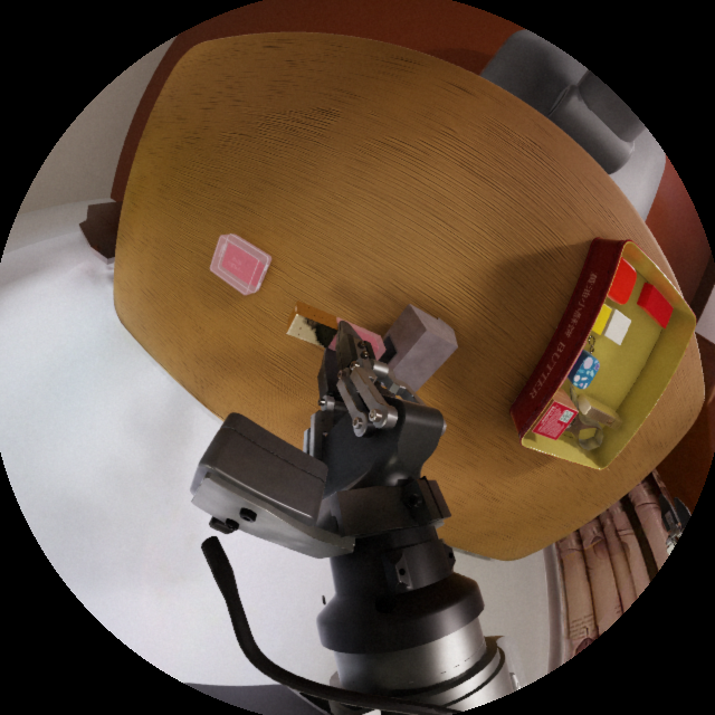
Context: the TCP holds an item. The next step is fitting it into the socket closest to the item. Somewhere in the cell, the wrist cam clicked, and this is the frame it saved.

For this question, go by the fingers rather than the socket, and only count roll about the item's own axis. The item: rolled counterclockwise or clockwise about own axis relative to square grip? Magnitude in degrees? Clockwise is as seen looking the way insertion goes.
0°

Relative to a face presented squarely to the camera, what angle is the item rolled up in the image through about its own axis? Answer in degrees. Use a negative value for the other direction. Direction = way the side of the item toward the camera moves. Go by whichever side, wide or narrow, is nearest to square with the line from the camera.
-30

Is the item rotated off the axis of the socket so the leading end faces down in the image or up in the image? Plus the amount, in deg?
Down, 1°

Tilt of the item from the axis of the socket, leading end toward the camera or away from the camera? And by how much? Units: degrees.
Toward, 1°

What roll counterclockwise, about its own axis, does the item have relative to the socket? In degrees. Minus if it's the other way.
0
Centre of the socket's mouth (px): (385, 353)
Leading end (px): (377, 350)
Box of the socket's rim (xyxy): [374, 335, 396, 371]
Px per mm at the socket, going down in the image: 1.1
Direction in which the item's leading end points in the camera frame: [0.84, 0.31, 0.45]
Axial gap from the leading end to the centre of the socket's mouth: 9 mm
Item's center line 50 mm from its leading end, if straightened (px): (327, 331)
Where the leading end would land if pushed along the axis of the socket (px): (385, 353)
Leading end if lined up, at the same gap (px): (376, 349)
